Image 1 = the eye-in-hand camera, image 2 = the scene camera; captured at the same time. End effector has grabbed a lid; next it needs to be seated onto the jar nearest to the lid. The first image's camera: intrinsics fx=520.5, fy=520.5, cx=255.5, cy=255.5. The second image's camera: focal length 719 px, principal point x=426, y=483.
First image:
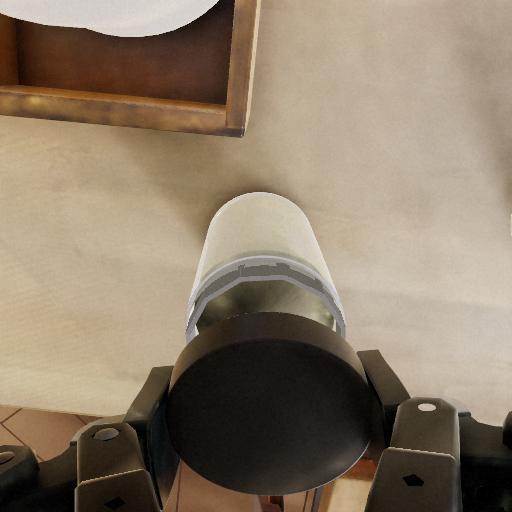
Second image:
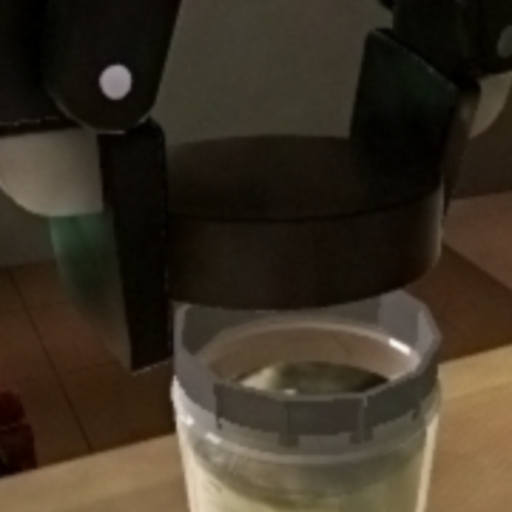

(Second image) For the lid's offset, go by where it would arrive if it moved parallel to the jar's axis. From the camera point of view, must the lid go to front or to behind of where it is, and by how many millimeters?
To front, 5 mm
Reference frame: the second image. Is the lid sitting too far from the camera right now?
Yes
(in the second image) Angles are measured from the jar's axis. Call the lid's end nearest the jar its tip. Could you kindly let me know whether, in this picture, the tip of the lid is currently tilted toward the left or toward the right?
The tip is tilted toward the right.
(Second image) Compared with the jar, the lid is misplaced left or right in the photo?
Left
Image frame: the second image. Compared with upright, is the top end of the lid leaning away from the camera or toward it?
away
